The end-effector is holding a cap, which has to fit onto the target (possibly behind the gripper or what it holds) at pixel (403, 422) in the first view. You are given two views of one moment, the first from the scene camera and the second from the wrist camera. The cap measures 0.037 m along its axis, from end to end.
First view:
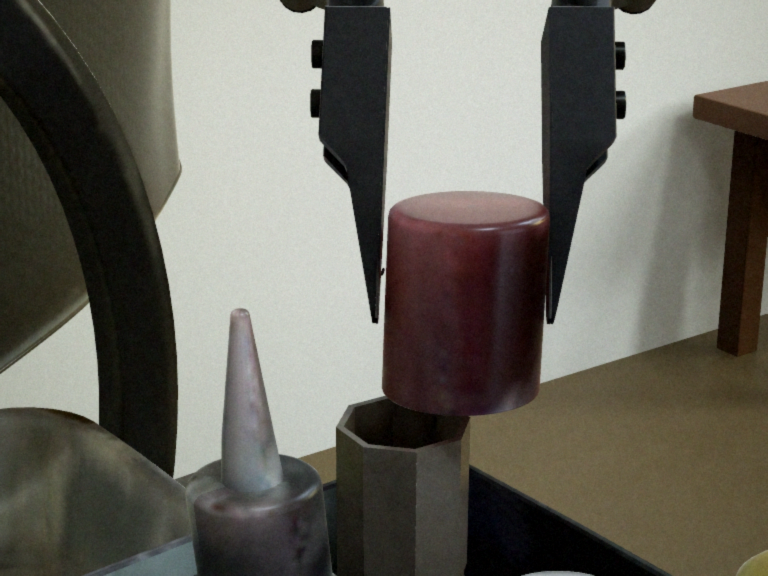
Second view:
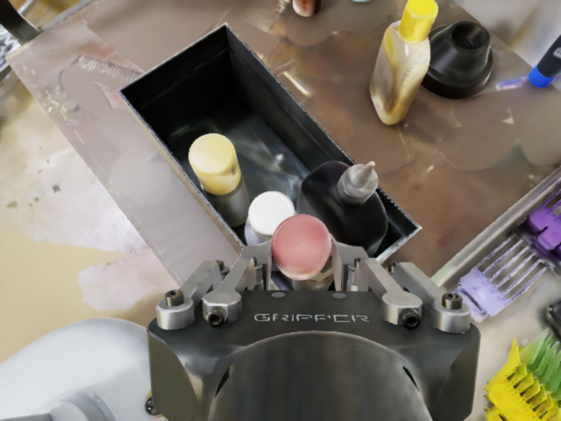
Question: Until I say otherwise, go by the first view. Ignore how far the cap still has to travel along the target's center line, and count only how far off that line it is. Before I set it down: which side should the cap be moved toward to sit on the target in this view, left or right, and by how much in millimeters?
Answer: Left, 11.1 millimeters

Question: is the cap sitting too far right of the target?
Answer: yes

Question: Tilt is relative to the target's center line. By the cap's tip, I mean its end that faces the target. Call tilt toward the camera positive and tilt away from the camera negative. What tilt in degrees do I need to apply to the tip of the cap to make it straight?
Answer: -5°

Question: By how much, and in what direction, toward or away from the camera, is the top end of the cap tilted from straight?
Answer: 5° away from the camera

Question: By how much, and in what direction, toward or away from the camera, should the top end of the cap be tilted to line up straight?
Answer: 5° toward the camera

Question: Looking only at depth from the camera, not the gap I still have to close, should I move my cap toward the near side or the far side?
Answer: Toward the near side.

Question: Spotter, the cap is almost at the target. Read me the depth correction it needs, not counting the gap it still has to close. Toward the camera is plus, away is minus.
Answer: +2.8 mm
